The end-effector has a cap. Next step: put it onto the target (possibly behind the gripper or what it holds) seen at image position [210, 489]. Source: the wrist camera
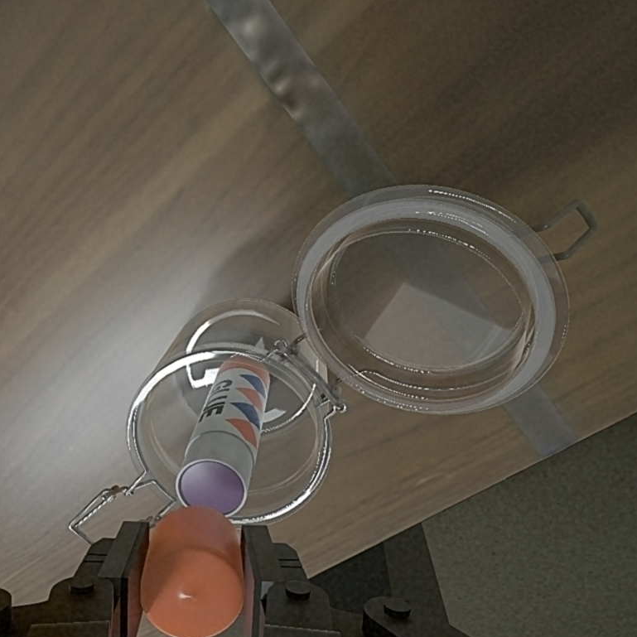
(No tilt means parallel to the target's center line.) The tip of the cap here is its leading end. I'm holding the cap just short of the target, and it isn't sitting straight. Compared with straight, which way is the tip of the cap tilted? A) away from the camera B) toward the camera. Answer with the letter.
A
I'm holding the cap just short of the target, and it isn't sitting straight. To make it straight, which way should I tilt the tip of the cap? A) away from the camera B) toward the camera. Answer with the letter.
B
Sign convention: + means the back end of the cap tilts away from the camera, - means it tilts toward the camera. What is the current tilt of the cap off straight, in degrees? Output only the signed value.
-15
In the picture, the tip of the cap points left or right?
left
